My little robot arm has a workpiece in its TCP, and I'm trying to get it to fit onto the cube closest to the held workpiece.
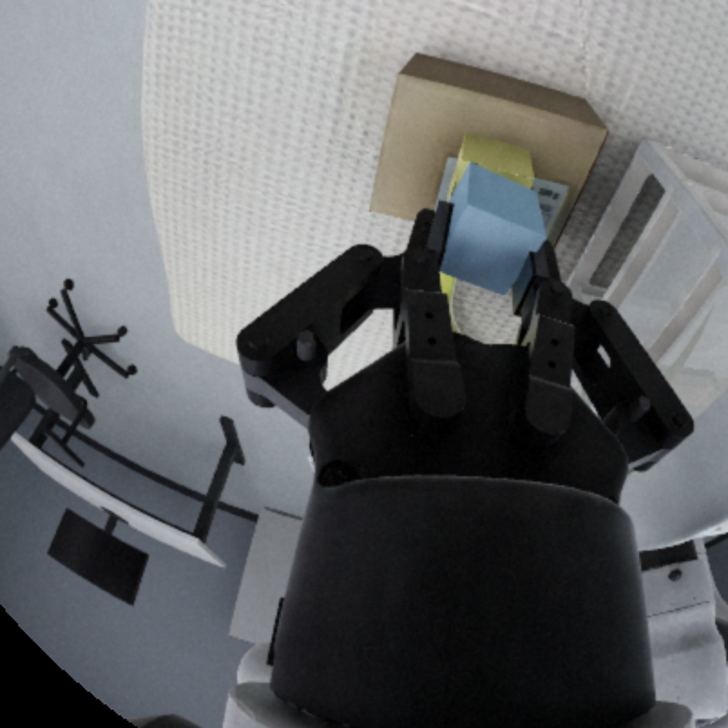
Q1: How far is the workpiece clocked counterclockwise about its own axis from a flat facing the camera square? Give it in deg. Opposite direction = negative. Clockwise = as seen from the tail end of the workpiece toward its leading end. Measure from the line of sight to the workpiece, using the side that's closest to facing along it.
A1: -27.8
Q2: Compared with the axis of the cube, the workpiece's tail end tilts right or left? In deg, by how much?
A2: Right, 0.3 degrees
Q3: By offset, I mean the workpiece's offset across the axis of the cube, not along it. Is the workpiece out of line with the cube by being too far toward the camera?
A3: Yes
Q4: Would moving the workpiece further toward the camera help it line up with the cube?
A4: No
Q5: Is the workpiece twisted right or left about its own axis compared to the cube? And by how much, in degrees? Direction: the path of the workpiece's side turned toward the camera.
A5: Right, 10.3 degrees
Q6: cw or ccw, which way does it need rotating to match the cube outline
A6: ccw
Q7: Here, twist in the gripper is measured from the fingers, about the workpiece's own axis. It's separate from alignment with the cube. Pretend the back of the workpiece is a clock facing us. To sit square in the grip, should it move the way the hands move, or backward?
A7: It should move backward, 10.7°.
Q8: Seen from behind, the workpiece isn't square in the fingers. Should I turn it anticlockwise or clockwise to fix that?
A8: anticlockwise
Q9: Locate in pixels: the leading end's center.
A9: (486, 206)
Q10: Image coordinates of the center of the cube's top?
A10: (487, 201)
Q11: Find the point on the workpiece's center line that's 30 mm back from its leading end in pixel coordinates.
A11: (487, 246)
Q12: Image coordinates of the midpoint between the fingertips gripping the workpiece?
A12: (483, 238)
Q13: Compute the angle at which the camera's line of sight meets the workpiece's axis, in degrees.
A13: 31.9 degrees
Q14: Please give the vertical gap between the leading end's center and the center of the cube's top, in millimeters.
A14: 8.5 mm
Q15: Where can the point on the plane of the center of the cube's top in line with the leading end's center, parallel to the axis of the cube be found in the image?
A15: (486, 197)
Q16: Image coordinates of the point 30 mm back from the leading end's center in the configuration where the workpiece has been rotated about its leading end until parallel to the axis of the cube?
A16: (487, 244)
